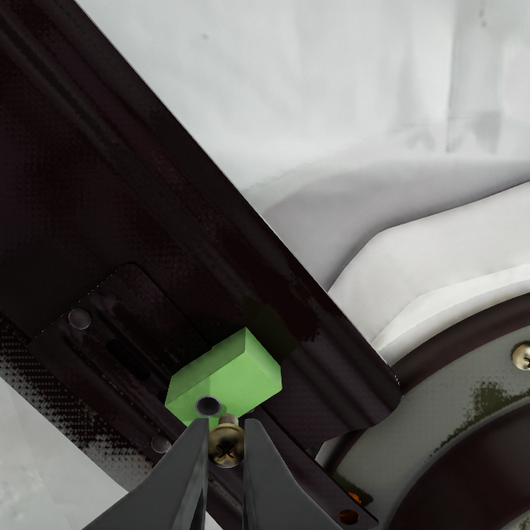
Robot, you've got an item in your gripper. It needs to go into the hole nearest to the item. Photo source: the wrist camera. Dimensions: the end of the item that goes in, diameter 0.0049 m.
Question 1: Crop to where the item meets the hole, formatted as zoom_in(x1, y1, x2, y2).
zoom_in(170, 370, 290, 490)
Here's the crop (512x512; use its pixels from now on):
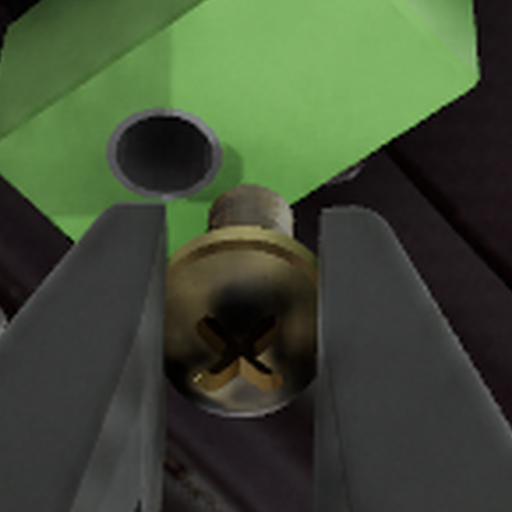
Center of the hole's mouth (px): (164, 154)
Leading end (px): (250, 218)
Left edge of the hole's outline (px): (115, 150)
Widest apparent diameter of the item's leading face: 86 px
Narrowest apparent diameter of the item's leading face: 76 px
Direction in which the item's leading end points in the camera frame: [-0.02, -0.25, 0.97]
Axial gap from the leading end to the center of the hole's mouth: 2.9 mm

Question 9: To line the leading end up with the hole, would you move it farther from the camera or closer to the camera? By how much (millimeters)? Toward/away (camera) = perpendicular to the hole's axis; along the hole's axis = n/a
1.7 mm closer

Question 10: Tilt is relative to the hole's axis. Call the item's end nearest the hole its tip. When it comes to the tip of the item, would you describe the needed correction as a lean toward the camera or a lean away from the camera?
Toward

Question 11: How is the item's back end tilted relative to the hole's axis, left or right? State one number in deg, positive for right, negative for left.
-0.8
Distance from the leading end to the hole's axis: 5.6 mm
